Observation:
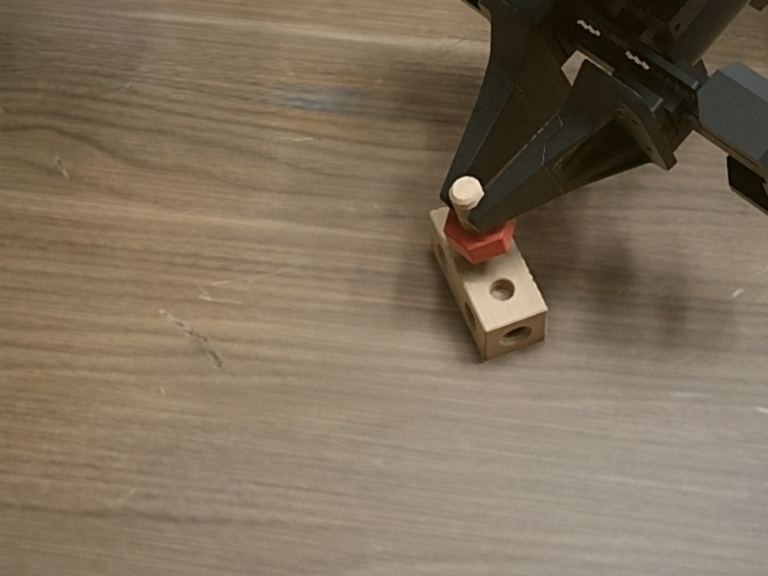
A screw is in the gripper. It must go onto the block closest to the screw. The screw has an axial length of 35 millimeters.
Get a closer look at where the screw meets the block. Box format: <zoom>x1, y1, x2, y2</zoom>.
<zoom>320, 70, 600, 350</zoom>
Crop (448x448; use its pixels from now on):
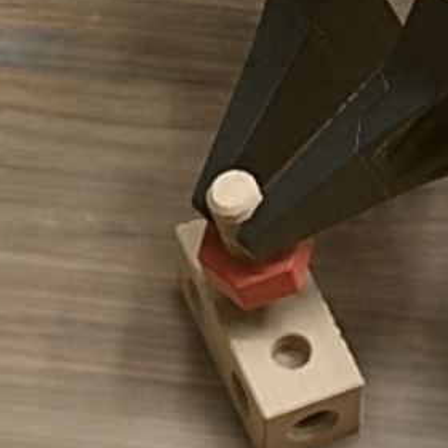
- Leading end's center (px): [260, 262]
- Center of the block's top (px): [267, 302]
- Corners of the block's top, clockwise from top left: [173, 225], [270, 191], [366, 382], [264, 419]
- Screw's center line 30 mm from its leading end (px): [234, 200]
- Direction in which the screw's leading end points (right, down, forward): [0.25, 0.45, 0.86]
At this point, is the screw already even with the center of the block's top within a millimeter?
No
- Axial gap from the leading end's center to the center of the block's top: 13 mm
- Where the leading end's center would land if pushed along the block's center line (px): [260, 289]
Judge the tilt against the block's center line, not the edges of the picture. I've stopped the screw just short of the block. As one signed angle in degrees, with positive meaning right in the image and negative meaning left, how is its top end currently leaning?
-12°
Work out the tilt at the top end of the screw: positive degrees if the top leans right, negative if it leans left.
-12°
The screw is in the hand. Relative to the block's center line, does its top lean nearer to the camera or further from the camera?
Nearer
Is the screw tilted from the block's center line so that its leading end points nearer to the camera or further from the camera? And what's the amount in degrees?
Further, 2°
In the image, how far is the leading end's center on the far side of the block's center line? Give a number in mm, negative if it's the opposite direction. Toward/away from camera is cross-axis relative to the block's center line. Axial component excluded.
4
